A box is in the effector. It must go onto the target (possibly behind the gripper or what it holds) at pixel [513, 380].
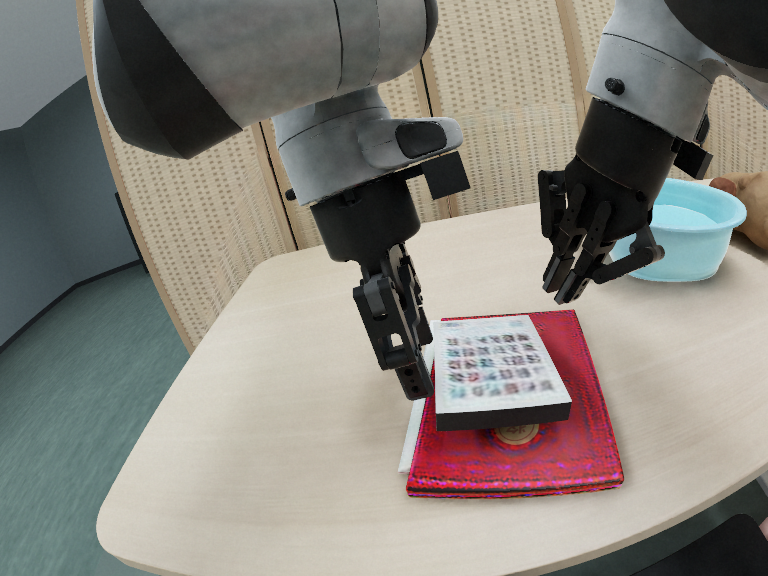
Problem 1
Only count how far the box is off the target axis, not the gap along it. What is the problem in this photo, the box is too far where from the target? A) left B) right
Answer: A
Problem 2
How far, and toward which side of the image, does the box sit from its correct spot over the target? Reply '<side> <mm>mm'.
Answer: left 18.1mm
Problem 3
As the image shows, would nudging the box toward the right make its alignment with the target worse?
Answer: No
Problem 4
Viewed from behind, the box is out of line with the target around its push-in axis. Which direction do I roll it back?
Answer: Clockwise
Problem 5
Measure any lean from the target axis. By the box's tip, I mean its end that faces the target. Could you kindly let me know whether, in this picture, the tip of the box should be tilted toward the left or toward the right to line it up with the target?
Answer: The tip should be tilted toward the right.
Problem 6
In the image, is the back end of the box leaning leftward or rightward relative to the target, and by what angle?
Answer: Rightward, 4°
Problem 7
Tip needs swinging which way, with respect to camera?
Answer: Away from the camera.
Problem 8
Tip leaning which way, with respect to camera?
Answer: Toward the camera.
